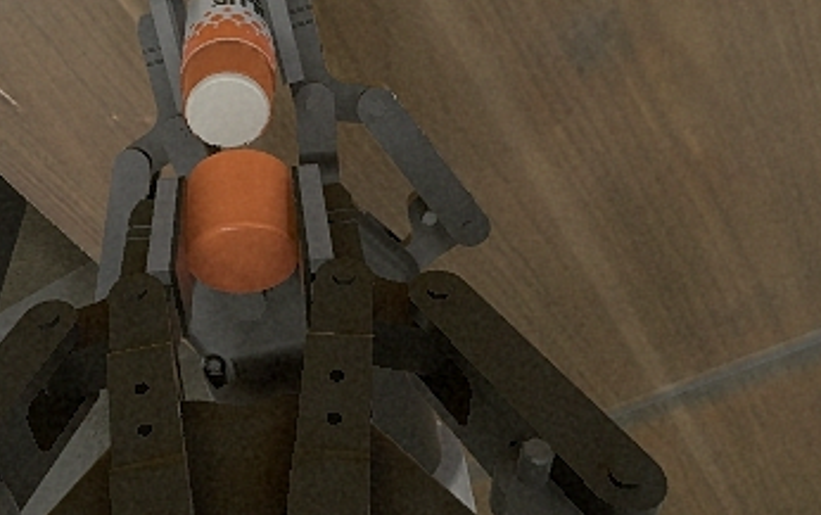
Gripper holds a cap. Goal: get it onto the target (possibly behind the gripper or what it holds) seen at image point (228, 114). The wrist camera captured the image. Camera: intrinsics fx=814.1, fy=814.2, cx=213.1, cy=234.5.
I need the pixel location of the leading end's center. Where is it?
(240, 186)
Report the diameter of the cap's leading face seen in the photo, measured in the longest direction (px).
106 px
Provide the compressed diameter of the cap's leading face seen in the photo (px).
72 px
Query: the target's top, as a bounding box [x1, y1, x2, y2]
[186, 77, 269, 149]
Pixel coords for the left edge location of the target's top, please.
(186, 115)
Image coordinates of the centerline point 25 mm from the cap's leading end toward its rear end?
(242, 264)
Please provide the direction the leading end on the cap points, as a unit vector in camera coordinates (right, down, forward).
[0.00, -0.78, 0.63]
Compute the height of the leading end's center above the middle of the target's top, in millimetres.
21.4 mm
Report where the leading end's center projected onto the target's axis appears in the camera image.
(228, 160)
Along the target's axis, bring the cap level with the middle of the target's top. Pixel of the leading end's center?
(239, 140)
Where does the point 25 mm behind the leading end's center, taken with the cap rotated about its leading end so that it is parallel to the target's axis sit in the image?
(241, 250)
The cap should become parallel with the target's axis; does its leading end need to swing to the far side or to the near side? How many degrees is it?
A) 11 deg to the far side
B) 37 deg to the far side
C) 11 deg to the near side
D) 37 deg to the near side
A
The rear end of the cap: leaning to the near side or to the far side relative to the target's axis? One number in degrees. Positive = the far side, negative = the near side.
11
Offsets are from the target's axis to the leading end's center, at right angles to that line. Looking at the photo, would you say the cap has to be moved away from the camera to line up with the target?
No
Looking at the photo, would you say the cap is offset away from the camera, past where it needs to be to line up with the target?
Yes
